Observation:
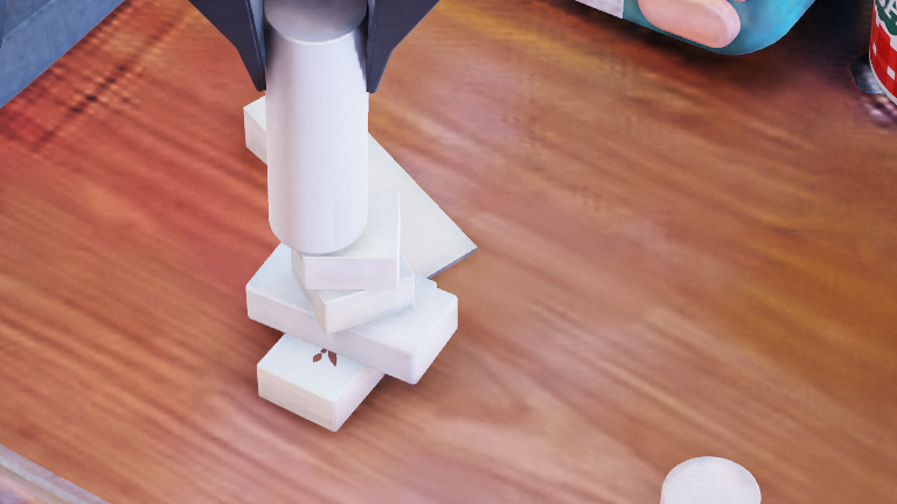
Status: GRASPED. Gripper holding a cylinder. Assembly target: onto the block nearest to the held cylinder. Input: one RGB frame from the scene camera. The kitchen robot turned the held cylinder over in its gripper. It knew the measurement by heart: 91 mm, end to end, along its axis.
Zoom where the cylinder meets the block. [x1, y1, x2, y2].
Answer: [110, 0, 570, 460]
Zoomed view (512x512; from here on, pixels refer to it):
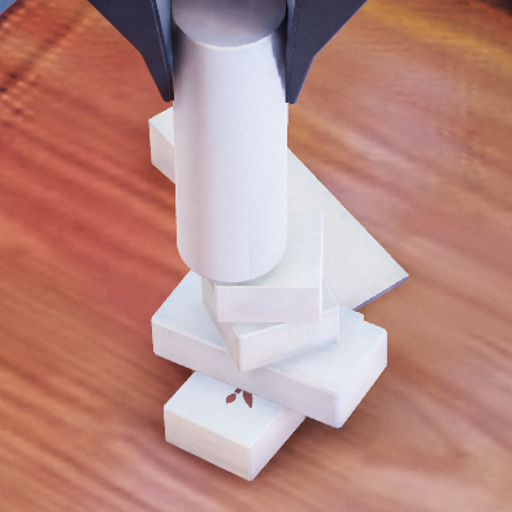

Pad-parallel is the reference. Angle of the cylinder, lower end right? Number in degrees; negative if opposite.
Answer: 1

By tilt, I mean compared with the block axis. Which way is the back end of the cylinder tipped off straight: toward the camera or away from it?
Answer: The back end is tipped toward the camera.

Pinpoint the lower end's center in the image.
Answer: (231, 243)

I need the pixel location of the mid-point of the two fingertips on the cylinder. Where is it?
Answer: (226, 82)

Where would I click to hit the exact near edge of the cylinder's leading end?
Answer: (233, 284)

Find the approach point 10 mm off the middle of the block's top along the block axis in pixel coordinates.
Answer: (268, 222)

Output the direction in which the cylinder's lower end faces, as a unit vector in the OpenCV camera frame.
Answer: [-0.01, 0.66, 0.75]

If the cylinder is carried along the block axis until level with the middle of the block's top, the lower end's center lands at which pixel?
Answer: (232, 250)
